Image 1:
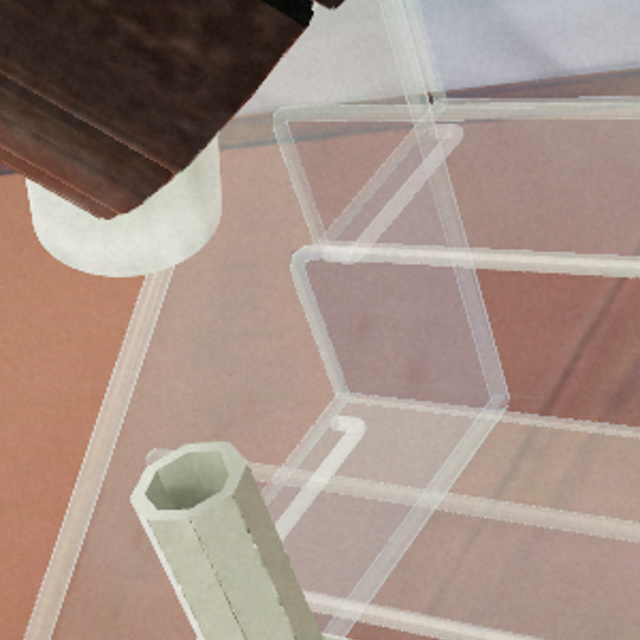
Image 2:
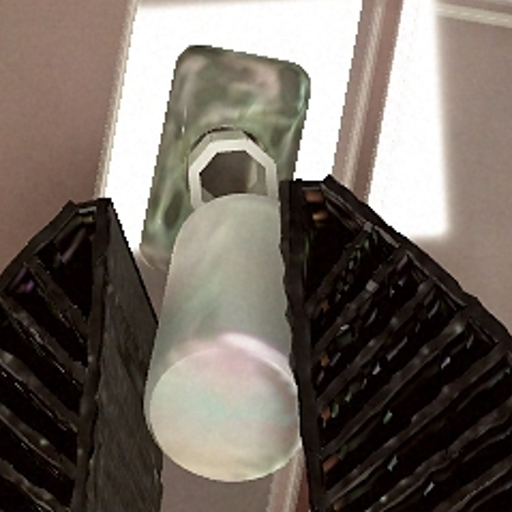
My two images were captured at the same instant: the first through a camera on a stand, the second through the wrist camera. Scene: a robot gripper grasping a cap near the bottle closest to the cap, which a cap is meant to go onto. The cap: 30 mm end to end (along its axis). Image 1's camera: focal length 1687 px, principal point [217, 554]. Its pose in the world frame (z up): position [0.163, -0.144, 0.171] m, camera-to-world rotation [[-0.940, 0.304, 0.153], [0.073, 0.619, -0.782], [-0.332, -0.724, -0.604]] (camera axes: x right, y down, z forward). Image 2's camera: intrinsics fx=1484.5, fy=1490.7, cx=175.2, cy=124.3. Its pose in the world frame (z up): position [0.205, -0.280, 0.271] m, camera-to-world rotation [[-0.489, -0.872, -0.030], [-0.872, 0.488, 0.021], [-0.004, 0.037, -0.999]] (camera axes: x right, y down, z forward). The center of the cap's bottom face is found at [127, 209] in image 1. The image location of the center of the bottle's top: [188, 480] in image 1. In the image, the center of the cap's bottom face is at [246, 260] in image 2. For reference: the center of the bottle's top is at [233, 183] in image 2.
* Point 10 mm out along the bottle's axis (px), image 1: [152, 401]
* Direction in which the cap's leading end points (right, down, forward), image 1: [0.04, 0.59, 0.80]
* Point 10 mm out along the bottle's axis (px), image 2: [236, 189]
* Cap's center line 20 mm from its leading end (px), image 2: [234, 357]
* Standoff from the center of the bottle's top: 31 mm
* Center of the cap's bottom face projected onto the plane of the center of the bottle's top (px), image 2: [236, 230]
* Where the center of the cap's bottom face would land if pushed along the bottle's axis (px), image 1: [242, 478]
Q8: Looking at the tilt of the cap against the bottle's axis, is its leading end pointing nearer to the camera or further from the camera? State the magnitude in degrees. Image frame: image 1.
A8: 18 degrees further
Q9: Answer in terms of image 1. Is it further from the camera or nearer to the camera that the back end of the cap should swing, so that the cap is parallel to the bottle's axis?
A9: Further
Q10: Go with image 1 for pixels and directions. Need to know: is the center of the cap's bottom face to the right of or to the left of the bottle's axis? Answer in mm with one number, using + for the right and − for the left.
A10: 5
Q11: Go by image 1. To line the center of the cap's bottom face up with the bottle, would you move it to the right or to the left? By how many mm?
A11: 5 mm left
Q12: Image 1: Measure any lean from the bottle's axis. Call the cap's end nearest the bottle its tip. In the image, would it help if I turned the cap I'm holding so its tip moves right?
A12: Yes
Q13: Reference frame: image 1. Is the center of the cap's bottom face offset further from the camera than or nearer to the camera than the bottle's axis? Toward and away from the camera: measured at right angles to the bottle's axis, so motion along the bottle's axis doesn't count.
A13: Nearer
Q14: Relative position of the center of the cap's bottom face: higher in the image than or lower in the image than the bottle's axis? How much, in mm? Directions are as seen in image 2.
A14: 6 mm lower
